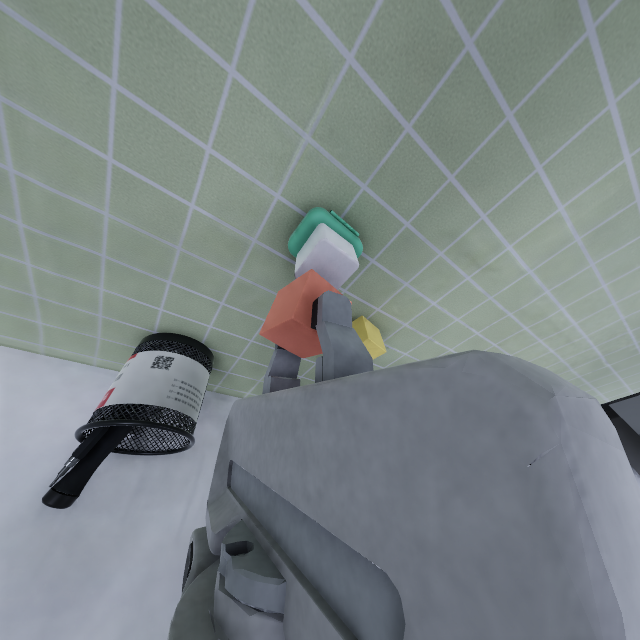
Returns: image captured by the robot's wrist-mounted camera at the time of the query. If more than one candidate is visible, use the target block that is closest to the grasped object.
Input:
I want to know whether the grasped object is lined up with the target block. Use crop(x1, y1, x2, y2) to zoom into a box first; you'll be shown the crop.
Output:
crop(240, 200, 400, 360)
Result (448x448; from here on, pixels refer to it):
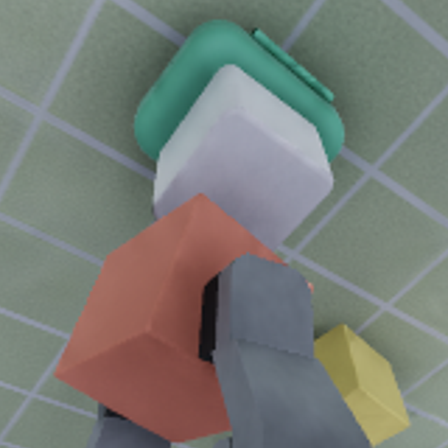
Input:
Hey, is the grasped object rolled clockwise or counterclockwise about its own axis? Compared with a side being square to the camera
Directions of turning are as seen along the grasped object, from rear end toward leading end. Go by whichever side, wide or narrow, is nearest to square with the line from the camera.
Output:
Clockwise
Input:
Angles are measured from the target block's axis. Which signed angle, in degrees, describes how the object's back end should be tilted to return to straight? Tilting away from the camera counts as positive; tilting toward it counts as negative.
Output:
-12°
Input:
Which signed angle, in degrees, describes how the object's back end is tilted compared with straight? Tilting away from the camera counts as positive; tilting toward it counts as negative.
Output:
+12°
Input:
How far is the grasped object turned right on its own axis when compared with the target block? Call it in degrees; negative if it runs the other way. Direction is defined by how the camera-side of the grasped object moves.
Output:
8
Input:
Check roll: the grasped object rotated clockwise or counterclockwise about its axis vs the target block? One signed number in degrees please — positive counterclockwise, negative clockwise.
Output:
-8
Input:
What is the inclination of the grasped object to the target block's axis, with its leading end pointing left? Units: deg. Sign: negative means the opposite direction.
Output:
-18
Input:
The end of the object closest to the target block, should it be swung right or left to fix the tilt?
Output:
It should be swung left.
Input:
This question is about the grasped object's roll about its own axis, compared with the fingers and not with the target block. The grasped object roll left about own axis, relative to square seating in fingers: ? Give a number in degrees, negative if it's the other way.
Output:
-10
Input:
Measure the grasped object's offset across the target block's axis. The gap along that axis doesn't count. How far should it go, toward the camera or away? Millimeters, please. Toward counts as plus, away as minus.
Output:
+11 mm
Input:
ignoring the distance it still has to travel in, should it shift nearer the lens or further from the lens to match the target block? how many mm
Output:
nearer the lens, 11 mm
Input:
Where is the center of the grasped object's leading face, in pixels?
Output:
(209, 269)
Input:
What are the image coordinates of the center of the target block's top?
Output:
(244, 198)
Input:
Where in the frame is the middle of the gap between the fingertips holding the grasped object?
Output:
(193, 314)
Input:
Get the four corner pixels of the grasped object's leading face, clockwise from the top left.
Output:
(107, 251), (201, 191), (315, 287), (214, 328)
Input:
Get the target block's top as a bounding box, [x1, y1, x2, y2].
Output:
[145, 101, 344, 276]
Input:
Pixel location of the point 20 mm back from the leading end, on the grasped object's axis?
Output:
(186, 341)
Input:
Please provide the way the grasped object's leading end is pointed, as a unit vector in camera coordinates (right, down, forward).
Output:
[0.23, -0.83, 0.52]
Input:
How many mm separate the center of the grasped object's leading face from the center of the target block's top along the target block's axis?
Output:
11 mm
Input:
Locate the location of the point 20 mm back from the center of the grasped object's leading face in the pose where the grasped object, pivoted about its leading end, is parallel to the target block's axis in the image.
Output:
(214, 329)
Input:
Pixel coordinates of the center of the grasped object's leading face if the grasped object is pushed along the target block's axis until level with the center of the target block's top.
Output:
(206, 241)
